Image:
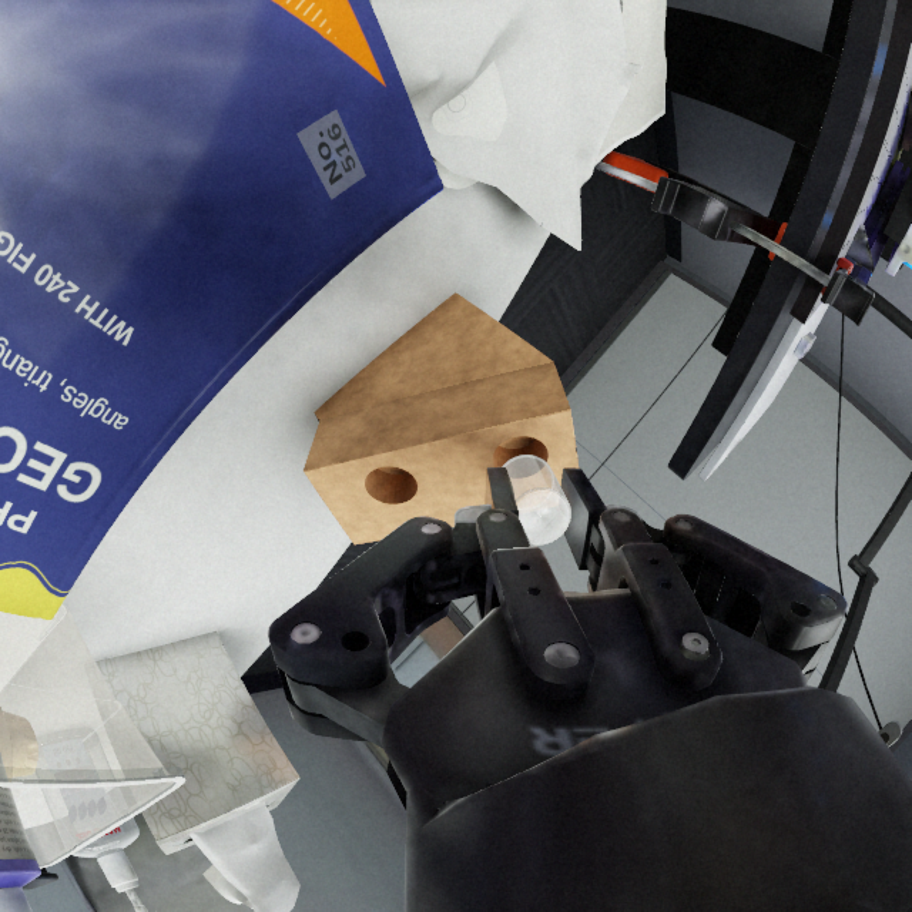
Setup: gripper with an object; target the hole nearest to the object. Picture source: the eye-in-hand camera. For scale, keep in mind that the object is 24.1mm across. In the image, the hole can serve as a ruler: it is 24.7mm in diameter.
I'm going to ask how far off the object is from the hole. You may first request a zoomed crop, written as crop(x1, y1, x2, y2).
crop(480, 410, 700, 630)
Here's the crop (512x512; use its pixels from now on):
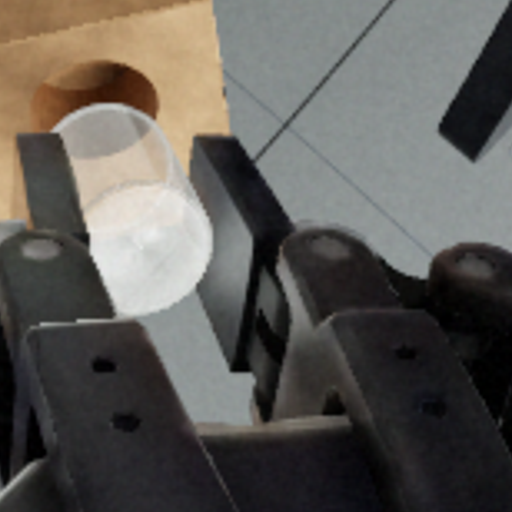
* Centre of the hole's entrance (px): (93, 111)
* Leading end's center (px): (105, 169)
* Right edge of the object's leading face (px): (172, 155)
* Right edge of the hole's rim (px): (158, 100)
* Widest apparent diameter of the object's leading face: 138 px
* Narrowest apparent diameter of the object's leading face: 127 px
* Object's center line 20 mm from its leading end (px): (124, 212)
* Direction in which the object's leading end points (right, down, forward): [-0.01, -0.29, 0.96]
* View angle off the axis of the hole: 43 degrees
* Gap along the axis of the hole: 17.5 mm
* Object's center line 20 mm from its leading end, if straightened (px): (119, 256)
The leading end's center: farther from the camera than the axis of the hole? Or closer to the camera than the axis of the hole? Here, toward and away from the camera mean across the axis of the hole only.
Closer
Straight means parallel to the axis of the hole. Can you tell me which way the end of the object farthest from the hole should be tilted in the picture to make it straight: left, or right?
Left
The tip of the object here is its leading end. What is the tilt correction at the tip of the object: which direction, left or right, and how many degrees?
Right, 5°
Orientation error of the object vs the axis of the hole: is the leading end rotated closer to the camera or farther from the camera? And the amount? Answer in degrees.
24 degrees farther
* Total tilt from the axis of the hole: 25 degrees
